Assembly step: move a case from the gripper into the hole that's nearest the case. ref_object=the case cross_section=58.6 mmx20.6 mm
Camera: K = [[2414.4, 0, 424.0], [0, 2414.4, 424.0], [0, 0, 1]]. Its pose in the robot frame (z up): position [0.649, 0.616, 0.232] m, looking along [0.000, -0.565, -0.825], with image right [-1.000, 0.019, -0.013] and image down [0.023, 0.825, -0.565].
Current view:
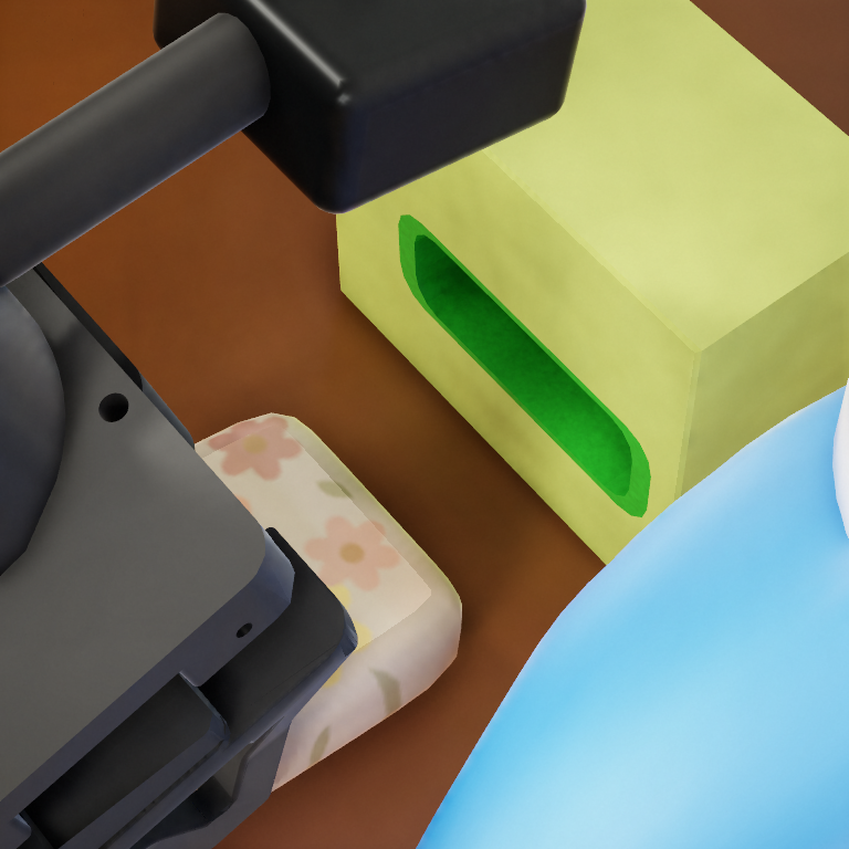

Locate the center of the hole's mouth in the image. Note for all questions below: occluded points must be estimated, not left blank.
(519, 363)

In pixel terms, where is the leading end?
(379, 523)

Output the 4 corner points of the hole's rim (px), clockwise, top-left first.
(413, 221), (634, 440), (626, 509), (415, 294)

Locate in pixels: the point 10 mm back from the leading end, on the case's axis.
(334, 550)

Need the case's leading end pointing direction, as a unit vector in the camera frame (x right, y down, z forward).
[0.78, -0.45, 0.45]

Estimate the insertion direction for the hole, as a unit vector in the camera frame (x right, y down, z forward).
[0.79, -0.52, 0.34]

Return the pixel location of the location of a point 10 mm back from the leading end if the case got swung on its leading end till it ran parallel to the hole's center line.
(333, 554)

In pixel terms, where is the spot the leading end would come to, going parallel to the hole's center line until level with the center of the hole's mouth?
(527, 425)

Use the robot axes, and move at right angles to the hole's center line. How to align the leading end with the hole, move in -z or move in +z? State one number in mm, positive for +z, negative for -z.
15.9

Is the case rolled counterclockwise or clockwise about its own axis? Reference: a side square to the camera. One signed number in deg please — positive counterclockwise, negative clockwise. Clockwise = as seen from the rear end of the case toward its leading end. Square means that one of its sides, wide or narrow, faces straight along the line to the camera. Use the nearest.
28.2

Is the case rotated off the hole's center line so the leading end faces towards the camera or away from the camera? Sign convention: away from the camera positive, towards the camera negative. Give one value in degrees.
6.7

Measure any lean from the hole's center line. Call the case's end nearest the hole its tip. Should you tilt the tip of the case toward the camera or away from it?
toward

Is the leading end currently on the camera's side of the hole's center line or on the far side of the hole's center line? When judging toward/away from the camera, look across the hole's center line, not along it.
Far side

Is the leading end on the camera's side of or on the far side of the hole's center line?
Far side

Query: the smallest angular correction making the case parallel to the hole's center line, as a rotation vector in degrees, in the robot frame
[-4, 6, -1]

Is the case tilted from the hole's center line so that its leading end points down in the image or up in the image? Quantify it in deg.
Down, 2.8 deg

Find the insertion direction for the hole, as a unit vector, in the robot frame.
[-0.80, -0.60, 0.00]

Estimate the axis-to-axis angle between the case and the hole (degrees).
7.2 deg
